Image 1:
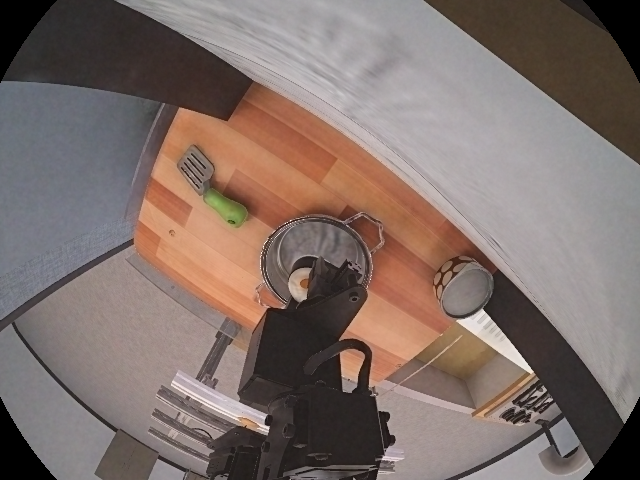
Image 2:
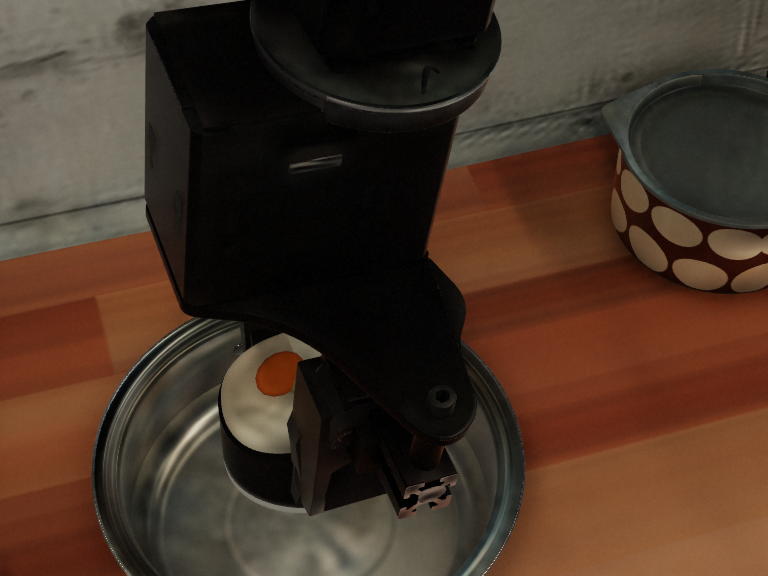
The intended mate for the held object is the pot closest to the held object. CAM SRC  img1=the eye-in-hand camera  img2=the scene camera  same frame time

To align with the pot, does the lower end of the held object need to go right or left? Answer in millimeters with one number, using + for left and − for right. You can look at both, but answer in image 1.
-0.7
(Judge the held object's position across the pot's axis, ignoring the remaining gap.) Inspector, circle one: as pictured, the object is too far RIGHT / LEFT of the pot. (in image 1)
Left
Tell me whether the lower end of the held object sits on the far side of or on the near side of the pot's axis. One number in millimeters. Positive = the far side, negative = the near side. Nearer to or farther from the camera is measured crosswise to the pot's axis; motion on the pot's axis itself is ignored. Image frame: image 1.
0.2
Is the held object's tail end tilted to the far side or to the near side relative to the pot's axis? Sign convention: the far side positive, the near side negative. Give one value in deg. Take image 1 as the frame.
1
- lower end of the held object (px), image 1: (314, 272)
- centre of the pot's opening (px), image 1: (315, 271)
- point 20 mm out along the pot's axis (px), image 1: (313, 283)
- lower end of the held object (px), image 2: (307, 448)
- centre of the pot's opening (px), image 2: (309, 452)
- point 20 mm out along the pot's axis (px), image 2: (308, 401)
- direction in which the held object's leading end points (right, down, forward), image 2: [-0.04, 0.64, 0.77]
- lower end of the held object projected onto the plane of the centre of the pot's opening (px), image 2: (308, 454)
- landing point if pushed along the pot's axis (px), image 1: (314, 271)
